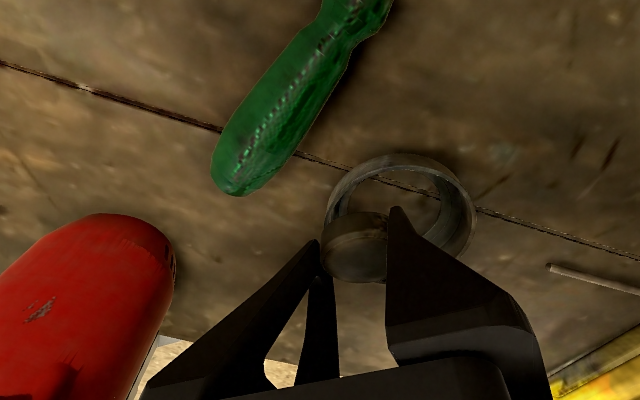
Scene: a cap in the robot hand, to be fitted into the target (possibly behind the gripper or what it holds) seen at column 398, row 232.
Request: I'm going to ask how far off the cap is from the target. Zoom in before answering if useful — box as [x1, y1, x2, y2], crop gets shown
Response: [210, 0, 590, 380]
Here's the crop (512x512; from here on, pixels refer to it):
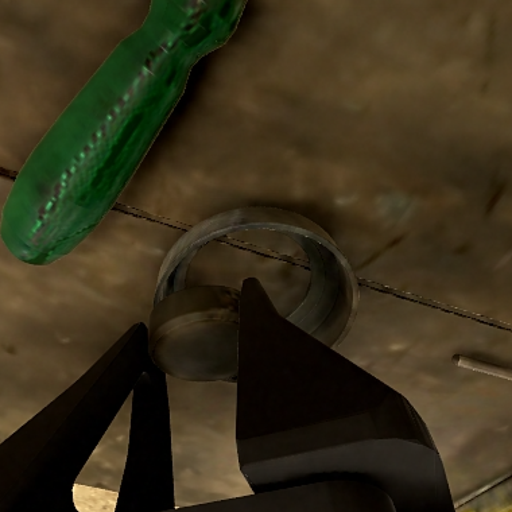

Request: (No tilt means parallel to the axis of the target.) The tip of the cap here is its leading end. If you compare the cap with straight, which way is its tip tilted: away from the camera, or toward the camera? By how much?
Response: Toward the camera, 13 degrees

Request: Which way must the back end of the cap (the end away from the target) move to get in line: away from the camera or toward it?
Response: Toward it

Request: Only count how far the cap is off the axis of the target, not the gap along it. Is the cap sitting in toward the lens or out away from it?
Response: in

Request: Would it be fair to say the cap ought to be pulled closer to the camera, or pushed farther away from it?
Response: pushed

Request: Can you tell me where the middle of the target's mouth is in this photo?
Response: (254, 312)

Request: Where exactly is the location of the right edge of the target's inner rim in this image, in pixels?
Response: (353, 299)

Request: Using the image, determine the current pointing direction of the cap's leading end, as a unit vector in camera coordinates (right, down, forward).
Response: [-0.02, -0.72, 0.69]

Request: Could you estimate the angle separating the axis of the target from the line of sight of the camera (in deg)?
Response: 39°

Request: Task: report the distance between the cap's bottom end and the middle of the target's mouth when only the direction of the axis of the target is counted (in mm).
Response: 12.8 mm

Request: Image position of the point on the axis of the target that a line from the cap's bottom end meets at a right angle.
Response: (260, 340)

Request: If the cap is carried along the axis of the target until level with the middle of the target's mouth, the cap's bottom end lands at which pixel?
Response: (201, 294)

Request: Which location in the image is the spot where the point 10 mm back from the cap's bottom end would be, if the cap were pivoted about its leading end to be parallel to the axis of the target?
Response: (205, 345)
